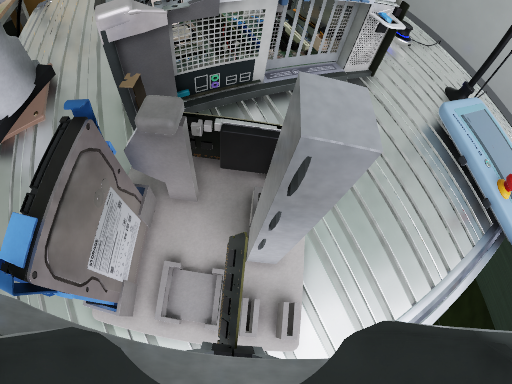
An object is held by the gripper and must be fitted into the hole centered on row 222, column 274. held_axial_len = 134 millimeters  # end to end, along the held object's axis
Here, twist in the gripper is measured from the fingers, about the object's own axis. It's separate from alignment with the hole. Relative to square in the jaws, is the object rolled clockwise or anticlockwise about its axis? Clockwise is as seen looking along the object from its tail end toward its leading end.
clockwise
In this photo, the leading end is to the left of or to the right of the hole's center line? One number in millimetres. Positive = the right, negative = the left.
-19.8
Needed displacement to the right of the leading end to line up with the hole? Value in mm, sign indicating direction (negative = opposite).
19.8
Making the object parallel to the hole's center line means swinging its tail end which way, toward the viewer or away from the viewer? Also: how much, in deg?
9.3 degrees toward
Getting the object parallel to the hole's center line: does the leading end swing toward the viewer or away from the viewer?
away
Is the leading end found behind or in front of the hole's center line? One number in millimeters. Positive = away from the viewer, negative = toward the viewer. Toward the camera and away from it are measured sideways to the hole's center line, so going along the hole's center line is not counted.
-5.8
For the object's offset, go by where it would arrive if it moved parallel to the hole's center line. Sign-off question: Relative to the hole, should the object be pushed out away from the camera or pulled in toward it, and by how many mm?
Out away from the camera, 5.8 mm
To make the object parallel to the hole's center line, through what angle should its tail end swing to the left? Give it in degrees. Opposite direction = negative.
-0.1
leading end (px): (237, 234)
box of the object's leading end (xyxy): [229, 231, 247, 236]
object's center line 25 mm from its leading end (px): (232, 280)
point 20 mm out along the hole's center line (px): (272, 255)
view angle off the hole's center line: 69.4 degrees
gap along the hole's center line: 11.3 mm
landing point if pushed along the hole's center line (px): (239, 215)
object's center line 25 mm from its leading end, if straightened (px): (232, 279)
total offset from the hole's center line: 20.6 mm
